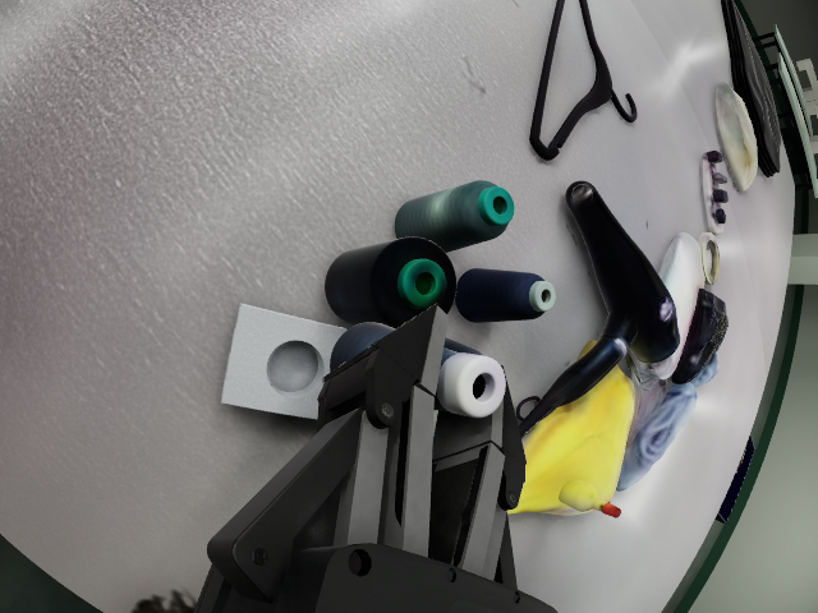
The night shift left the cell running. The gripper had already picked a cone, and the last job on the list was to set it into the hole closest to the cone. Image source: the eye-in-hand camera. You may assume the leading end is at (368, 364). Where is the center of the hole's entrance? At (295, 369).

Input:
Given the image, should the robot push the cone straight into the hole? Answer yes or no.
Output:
No. Swing the cone's back end 3° to the left and 4° toward the bottom of the picture, pivoting on its leading end. Move the cone 20 mm to the left and 20 mm toward the bottom of the picture. Then push it straight in.

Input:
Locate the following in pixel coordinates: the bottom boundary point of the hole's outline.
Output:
(297, 398)

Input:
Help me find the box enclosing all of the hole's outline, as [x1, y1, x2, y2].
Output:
[266, 340, 324, 398]

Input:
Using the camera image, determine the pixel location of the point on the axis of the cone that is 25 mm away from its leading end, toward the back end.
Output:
(390, 369)

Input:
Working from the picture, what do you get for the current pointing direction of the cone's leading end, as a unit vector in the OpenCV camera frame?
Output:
[-0.48, 0.04, 0.87]

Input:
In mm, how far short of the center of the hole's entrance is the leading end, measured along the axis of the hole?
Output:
Hard to tell from nearly end-on: probably 76 to 107 mm. A side view would settle it.

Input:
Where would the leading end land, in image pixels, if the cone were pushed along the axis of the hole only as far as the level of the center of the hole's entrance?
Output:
(321, 341)
